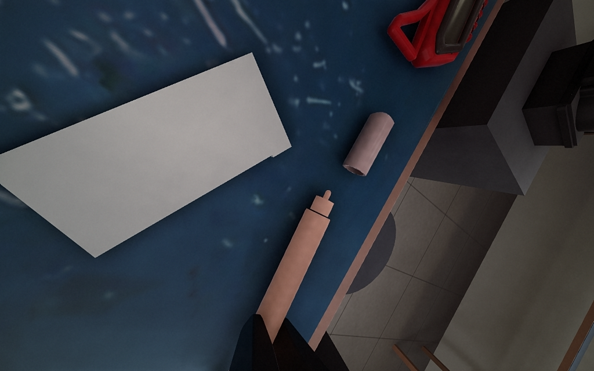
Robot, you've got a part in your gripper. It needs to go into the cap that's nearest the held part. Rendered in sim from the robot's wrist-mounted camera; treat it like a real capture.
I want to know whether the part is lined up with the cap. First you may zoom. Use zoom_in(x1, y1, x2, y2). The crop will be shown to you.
zoom_in(260, 90, 430, 260)
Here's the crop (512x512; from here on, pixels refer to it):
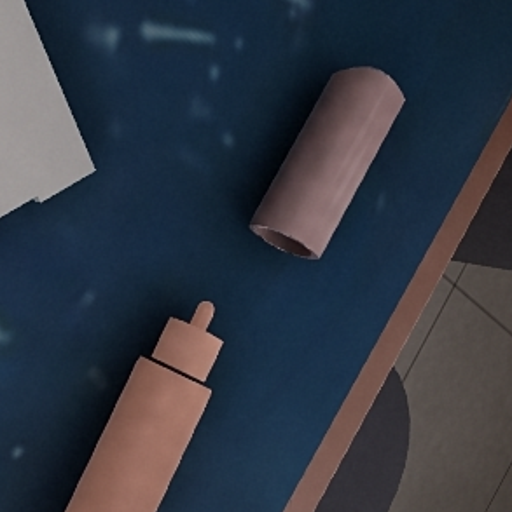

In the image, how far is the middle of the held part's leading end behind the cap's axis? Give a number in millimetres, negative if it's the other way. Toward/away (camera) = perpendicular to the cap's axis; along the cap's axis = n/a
-4.2

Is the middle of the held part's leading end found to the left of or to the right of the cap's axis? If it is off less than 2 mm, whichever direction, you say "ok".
left

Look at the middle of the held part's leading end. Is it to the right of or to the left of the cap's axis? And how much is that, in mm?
5.6 mm left

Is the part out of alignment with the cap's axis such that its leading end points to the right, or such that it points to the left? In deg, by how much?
3° left

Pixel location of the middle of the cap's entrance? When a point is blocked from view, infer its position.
(283, 242)

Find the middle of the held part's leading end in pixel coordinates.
(209, 302)

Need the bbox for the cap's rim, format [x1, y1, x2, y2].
[256, 227, 311, 256]

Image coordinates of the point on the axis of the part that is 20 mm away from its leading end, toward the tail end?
(153, 419)

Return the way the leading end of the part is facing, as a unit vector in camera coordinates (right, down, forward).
[0.44, -0.89, 0.09]

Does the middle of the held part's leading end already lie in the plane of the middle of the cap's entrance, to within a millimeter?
no

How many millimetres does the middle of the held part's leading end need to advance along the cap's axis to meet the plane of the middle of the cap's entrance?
14.5 mm

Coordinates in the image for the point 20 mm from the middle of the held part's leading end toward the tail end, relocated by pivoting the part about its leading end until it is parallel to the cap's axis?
(147, 414)

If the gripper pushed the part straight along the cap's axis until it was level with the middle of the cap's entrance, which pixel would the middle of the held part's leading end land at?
(253, 221)
